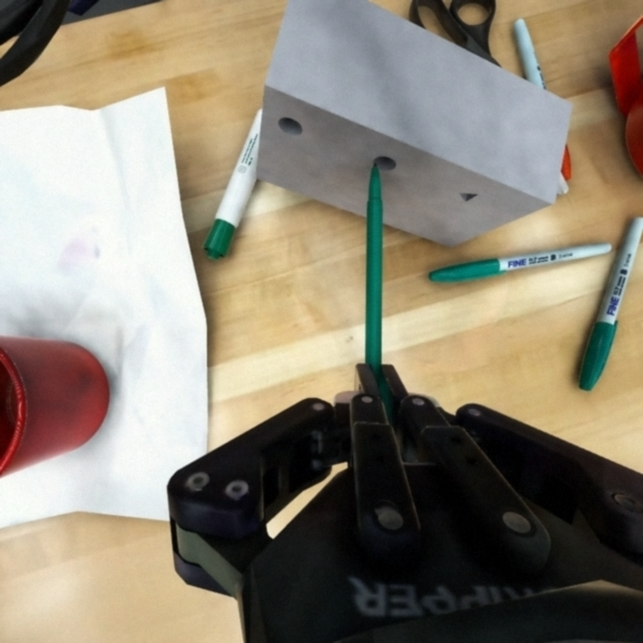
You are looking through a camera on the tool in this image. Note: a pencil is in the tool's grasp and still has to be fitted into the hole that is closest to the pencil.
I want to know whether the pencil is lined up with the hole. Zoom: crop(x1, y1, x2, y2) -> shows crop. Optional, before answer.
crop(330, 130, 430, 230)
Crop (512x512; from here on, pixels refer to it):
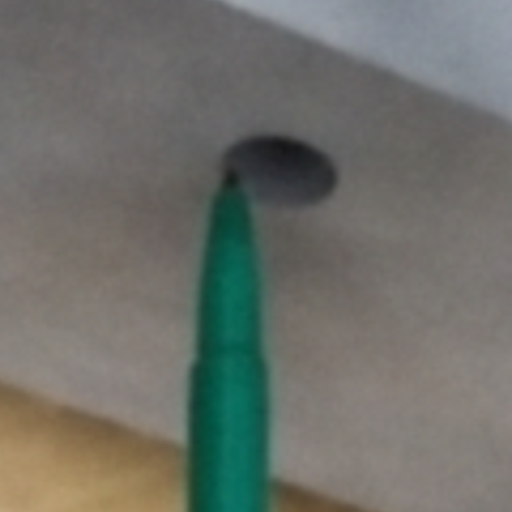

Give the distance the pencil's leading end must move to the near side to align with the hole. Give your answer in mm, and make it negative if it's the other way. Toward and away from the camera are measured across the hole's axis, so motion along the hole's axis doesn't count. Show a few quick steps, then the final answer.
Leading end at [230, 168], hole at [278, 173]
Gap along the axis ≈ 0.2 mm
Pushed straight in, it lands at [231, 167]
Its miss has a component of 3.7 px to the far side
Scale that way ≈ 5.75 px/mm
Offset = 3.7 / 5.75 = 0.6 mm
So: 0.6

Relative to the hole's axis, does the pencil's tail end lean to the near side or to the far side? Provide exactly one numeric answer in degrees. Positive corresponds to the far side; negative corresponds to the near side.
2

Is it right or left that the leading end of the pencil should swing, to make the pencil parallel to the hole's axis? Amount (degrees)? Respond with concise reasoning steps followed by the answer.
Leading end at [230, 168]
30 mm back along its center line: [228, 449]
If it were straight, that would be at [165, 439]
The difference has a component of 63.4 px right
At about 9.81 px/mm, that's 63.4 / 9.81 = 6.5 mm
Its tail end leans asin(6.5 / 30) = 13° that way, so its leading end points left
So: 13° right

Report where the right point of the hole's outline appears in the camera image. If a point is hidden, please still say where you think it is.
[336, 185]

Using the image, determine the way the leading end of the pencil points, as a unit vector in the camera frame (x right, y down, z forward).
[0.02, -1.00, 0.08]
